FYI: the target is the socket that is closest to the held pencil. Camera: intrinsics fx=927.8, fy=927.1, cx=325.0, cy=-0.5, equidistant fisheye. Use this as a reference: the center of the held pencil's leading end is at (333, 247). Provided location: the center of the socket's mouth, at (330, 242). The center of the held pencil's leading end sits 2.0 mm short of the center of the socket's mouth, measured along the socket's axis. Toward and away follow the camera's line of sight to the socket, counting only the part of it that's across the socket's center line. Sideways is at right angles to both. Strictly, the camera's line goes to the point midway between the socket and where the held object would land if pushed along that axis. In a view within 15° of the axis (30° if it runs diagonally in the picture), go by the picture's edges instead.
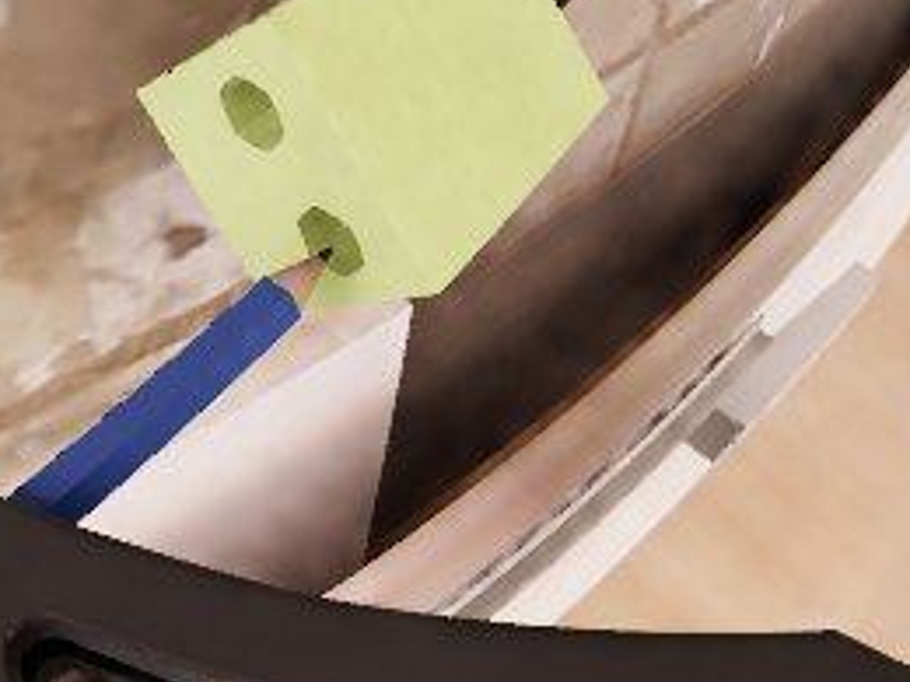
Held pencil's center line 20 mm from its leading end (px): (226, 348)
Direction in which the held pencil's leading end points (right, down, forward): [0.60, -0.41, 0.68]
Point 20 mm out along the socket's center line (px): (222, 336)
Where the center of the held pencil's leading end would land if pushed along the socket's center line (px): (343, 238)
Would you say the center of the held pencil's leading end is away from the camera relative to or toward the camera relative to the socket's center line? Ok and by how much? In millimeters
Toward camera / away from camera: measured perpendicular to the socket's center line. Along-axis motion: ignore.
2.8 mm toward
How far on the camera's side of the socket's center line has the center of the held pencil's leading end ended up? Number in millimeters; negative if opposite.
+2.8
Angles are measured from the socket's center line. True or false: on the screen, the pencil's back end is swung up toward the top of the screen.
False
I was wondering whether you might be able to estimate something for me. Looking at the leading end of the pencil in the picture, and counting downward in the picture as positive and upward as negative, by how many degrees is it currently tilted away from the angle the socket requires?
-2°
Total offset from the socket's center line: 2.9 mm
